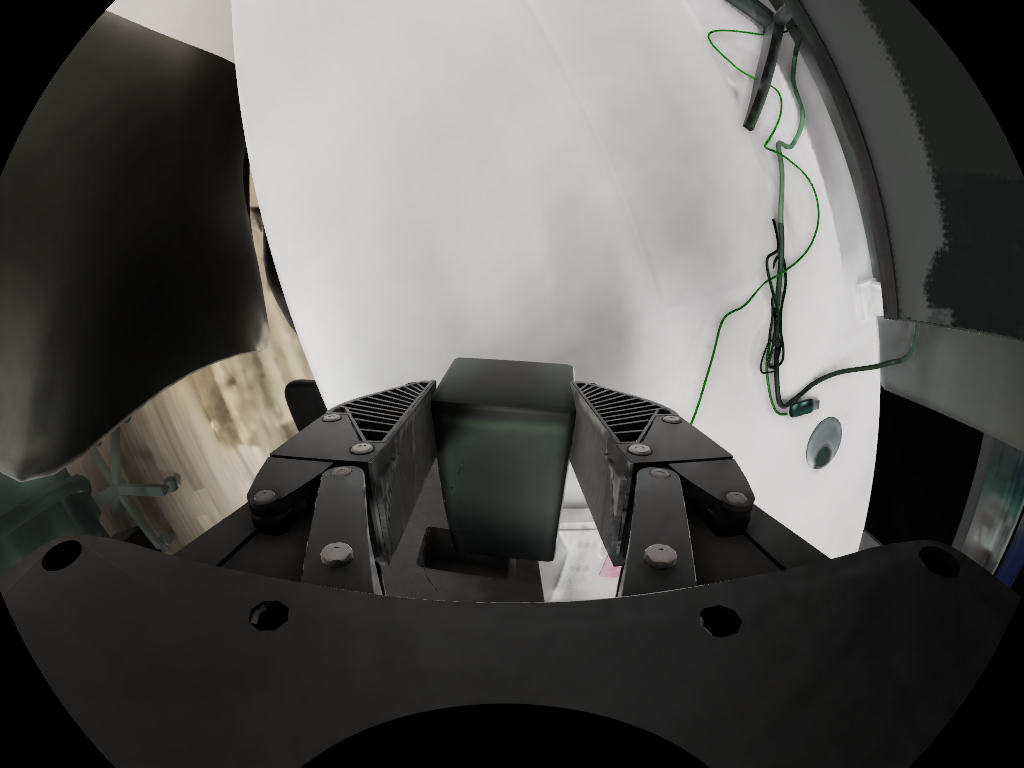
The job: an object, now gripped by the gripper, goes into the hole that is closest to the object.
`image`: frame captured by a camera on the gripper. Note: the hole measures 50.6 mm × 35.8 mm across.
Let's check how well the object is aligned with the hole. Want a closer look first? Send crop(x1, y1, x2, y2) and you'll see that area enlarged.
crop(320, 320, 740, 740)
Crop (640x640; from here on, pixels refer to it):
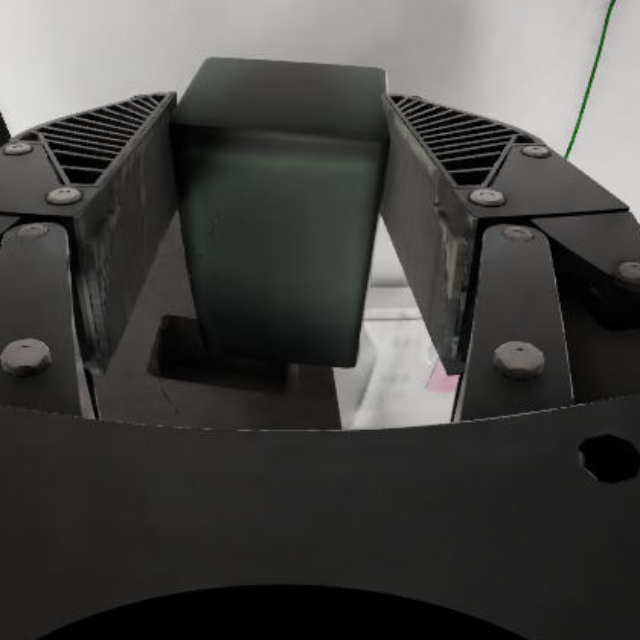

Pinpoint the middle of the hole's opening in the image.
(226, 353)

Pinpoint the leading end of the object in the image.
(285, 323)

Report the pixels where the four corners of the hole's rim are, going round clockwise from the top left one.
(162, 313), (295, 332), (300, 396), (145, 374)

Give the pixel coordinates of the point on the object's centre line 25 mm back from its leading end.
(286, 273)

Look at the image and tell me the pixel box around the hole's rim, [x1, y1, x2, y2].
[145, 313, 300, 396]

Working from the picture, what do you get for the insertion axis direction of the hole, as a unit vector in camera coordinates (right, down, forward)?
[-0.17, 0.96, 0.23]

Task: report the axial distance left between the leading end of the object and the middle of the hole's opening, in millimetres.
19.6

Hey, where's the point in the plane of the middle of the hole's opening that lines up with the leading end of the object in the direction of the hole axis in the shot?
(276, 367)

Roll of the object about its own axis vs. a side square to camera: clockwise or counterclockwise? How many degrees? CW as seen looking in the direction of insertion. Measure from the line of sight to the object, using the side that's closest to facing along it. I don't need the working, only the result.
7° clockwise

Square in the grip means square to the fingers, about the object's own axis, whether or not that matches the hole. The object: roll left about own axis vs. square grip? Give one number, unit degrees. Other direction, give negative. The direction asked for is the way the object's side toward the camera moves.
+8

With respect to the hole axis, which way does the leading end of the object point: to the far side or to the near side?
far side

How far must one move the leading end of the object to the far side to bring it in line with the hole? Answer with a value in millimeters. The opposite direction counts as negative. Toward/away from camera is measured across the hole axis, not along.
+2.5

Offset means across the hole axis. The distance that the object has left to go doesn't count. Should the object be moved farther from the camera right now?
Yes

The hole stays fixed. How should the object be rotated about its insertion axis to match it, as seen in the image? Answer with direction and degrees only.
counterclockwise 7 degrees

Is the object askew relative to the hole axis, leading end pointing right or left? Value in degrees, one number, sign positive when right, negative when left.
+8

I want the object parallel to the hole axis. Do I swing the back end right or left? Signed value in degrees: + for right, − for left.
+8
